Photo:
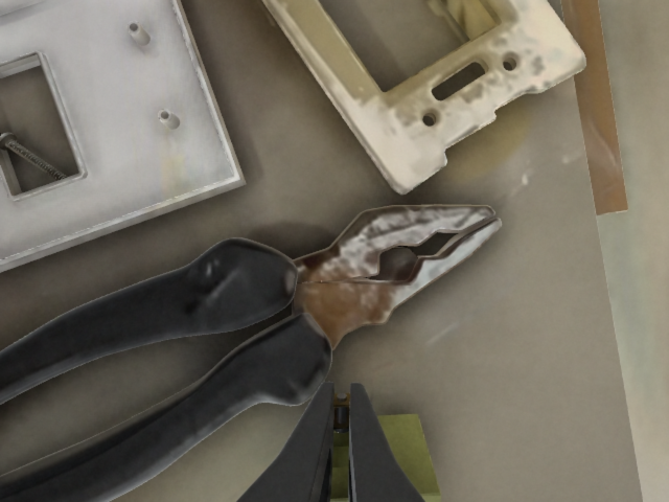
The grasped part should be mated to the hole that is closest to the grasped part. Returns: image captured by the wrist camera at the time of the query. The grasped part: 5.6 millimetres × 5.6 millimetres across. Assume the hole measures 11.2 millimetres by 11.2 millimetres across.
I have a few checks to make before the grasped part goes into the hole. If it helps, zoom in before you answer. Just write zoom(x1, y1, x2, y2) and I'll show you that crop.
zoom(240, 322, 420, 502)
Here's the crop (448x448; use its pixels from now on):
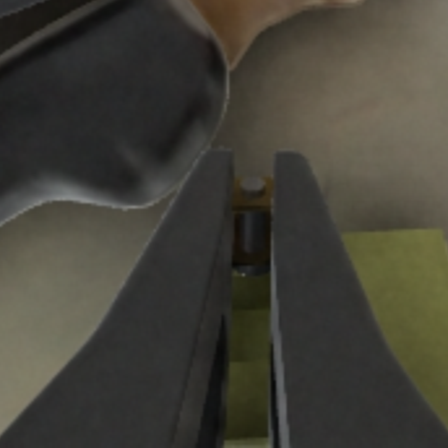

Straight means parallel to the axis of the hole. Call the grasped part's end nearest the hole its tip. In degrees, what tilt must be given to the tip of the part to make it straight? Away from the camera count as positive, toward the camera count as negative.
+13°

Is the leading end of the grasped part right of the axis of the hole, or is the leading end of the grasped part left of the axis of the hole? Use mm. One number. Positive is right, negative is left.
-0.1

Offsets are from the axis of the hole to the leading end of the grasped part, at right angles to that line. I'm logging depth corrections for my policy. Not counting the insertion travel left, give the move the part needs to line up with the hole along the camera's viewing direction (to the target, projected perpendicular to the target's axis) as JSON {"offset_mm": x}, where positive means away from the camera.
{"offset_mm": 3.2}

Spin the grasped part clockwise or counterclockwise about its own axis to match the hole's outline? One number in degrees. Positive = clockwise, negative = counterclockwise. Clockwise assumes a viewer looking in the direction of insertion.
0

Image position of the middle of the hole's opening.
(255, 315)

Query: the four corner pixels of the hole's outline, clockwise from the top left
(205, 277), (298, 272), (309, 357), (207, 363)

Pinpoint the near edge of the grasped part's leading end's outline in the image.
(253, 284)

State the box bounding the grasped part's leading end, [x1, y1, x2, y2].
[230, 254, 276, 284]

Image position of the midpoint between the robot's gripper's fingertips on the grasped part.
(253, 192)

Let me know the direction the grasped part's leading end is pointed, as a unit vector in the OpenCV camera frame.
[0.01, 0.98, 0.22]

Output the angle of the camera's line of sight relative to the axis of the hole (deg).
38

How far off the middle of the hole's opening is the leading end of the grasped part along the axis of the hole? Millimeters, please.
11.5 mm

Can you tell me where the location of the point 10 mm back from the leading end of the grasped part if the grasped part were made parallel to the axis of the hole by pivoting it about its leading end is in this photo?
(252, 200)

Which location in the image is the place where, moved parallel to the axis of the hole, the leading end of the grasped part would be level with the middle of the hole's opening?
(254, 341)
